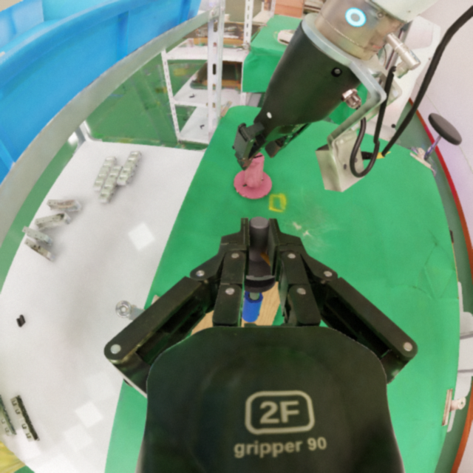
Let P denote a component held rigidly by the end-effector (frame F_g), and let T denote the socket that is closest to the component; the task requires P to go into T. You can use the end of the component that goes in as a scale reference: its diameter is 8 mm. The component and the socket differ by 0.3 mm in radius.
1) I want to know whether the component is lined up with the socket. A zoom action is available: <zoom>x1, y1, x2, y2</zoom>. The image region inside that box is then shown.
<zoom>200, 250, 300, 350</zoom>
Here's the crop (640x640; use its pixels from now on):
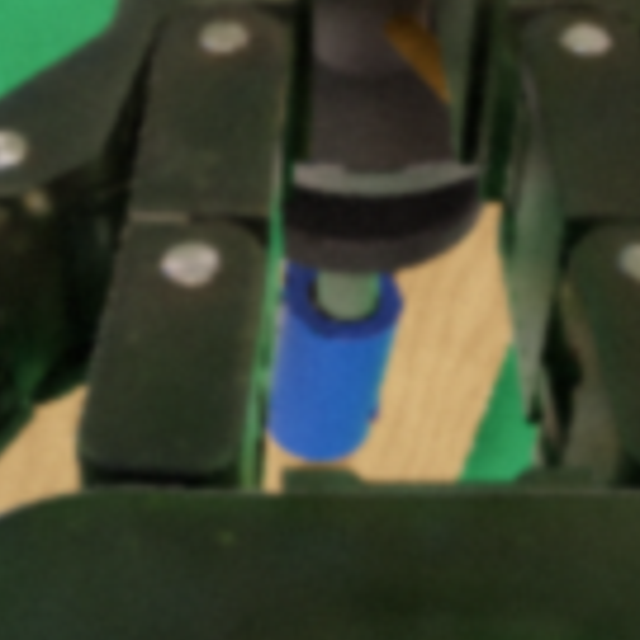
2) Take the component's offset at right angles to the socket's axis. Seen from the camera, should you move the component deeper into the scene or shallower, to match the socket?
Deeper
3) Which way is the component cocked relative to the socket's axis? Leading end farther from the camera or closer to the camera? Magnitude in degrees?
2° farther
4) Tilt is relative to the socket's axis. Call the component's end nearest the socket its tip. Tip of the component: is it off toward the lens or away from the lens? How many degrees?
Away from the lens, 2°
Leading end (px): (347, 300)
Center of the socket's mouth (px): (344, 296)
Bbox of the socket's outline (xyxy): [314, 273, 374, 319]
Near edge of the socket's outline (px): (339, 319)
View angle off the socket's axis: 41°
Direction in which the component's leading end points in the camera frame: [0.01, 0.81, 0.59]
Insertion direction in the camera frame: [-0.09, 0.81, 0.58]
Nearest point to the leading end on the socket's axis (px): (349, 273)
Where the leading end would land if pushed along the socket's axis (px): (342, 323)
